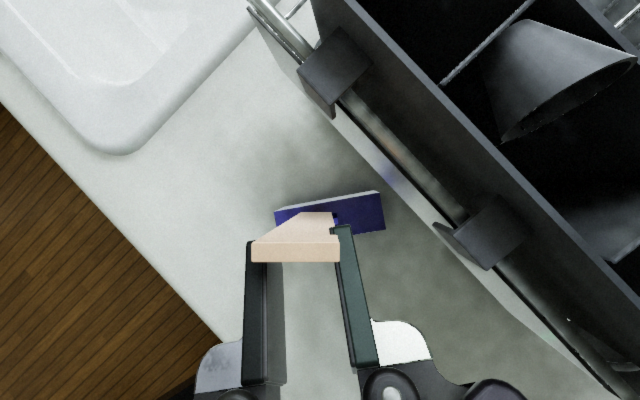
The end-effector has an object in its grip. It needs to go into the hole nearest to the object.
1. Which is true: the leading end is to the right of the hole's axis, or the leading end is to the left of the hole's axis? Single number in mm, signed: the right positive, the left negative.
-2.8
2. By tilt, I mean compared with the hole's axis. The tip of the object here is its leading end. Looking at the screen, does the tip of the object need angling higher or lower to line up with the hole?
Higher
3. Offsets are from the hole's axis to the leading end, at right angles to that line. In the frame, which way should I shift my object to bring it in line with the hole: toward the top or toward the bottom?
bottom
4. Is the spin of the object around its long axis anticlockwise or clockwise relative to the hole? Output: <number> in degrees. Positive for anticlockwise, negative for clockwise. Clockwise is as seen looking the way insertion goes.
-10
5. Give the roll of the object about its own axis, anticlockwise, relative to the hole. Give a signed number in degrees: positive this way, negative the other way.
-10
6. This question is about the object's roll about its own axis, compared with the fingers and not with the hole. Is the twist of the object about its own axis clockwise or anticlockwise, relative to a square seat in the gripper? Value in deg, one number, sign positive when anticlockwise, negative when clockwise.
-9
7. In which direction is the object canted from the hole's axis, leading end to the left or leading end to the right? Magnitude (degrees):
left, 3 degrees
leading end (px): (316, 215)
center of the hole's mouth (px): (320, 221)
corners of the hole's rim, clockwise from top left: (302, 218), (336, 212), (338, 224), (304, 230)
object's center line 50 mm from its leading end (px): (312, 221)
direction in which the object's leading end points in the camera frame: [0.02, -0.01, 1.00]
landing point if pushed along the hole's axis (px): (316, 214)
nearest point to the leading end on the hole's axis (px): (319, 222)
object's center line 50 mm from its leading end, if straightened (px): (306, 227)
